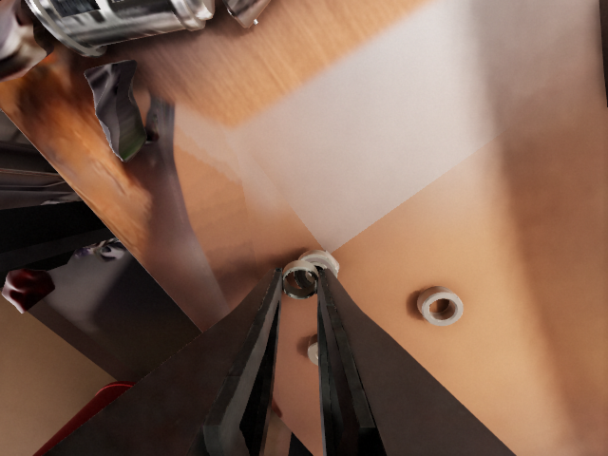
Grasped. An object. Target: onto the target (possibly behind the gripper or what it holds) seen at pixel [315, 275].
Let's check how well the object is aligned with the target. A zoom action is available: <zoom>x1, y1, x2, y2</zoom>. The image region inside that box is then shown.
<zoom>220, 230, 350, 360</zoom>
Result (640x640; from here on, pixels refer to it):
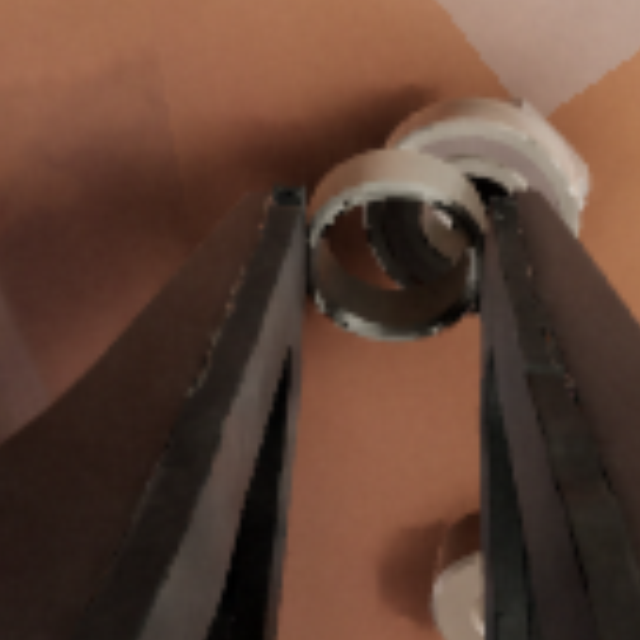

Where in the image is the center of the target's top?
x=470, y=222

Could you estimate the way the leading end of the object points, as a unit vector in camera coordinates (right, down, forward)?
[0.02, -0.35, 0.94]

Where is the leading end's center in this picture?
x=396, y=225

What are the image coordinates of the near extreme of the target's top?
x=492, y=122

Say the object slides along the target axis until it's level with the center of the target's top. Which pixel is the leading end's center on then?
x=399, y=212

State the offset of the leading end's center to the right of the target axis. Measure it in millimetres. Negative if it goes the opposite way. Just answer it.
-7.0

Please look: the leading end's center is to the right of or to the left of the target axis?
left

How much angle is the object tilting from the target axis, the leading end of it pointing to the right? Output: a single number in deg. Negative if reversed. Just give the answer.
-7
